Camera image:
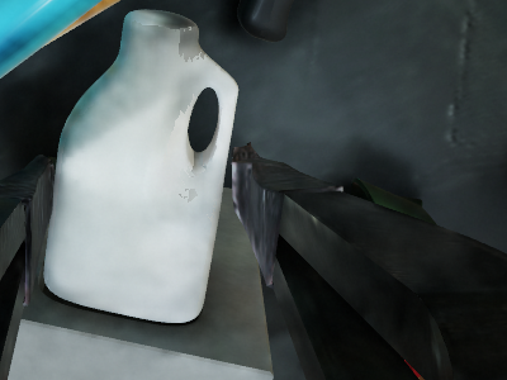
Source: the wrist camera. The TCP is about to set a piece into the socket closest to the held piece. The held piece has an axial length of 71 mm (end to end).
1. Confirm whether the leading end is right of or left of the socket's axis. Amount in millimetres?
Right, 0.5 mm
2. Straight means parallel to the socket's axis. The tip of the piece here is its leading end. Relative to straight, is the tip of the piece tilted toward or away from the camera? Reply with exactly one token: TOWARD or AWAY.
TOWARD
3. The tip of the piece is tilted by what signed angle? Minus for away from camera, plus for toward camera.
+3°
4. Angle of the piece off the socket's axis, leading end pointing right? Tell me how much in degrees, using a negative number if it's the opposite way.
-1
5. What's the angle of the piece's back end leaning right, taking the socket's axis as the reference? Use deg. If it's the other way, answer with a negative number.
1
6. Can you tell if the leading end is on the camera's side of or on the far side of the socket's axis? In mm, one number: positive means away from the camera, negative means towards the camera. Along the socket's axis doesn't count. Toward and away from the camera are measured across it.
-3.6
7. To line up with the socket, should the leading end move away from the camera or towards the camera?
Away
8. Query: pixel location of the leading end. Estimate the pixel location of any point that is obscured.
(124, 278)
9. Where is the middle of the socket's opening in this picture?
(123, 272)
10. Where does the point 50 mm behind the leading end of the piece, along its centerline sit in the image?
(150, 100)
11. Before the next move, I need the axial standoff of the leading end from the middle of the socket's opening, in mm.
1.2 mm
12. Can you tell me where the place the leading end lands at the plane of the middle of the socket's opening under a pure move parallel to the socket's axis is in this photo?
(123, 282)
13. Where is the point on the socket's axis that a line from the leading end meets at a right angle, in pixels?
(123, 268)
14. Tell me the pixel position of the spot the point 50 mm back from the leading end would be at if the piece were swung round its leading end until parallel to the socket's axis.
(146, 103)
